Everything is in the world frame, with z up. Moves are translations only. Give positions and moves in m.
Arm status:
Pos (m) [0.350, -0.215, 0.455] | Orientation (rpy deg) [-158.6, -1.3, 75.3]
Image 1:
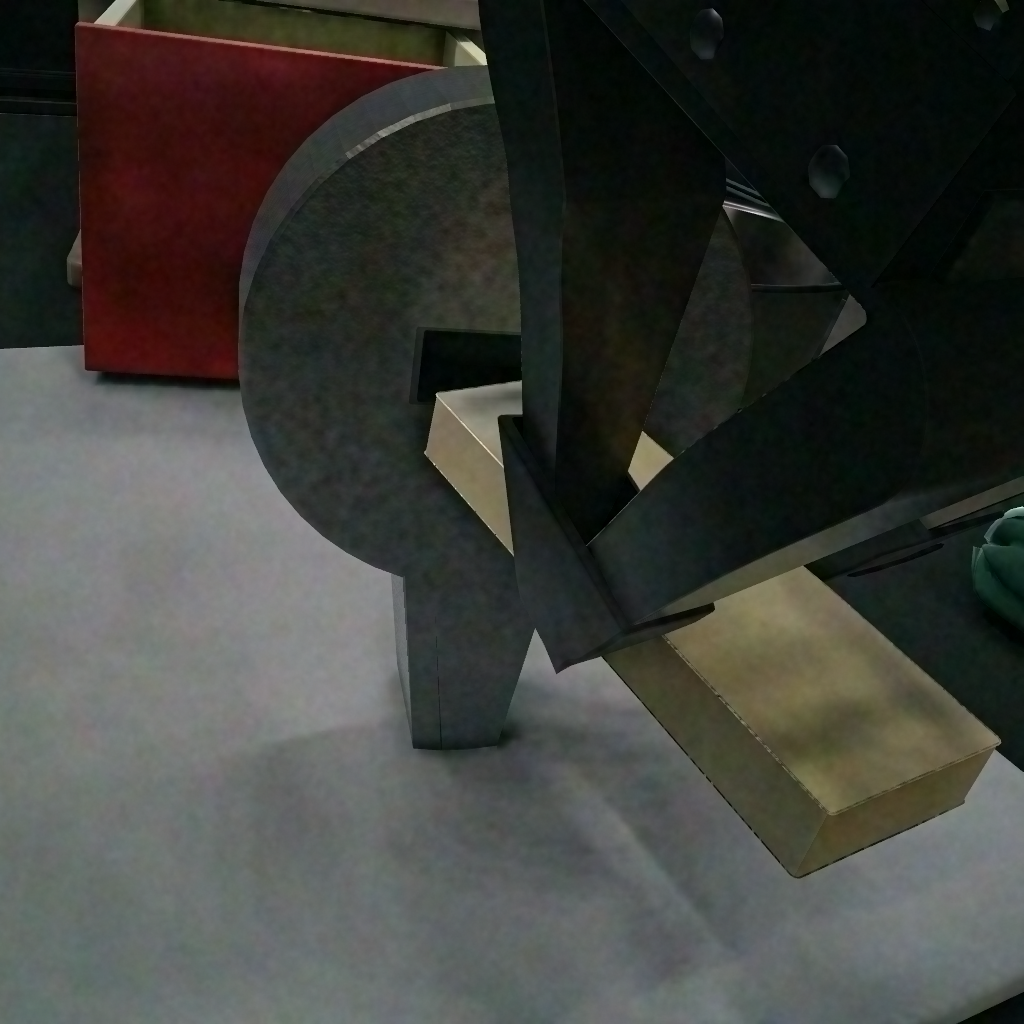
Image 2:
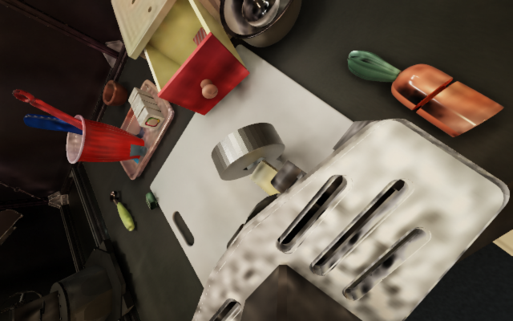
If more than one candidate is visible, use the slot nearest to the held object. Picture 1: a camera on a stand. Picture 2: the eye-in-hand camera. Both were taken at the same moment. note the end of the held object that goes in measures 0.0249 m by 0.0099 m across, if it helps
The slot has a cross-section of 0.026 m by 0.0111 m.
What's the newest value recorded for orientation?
[-158.6, -1.3, 75.3]
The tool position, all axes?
[0.350, -0.215, 0.455]
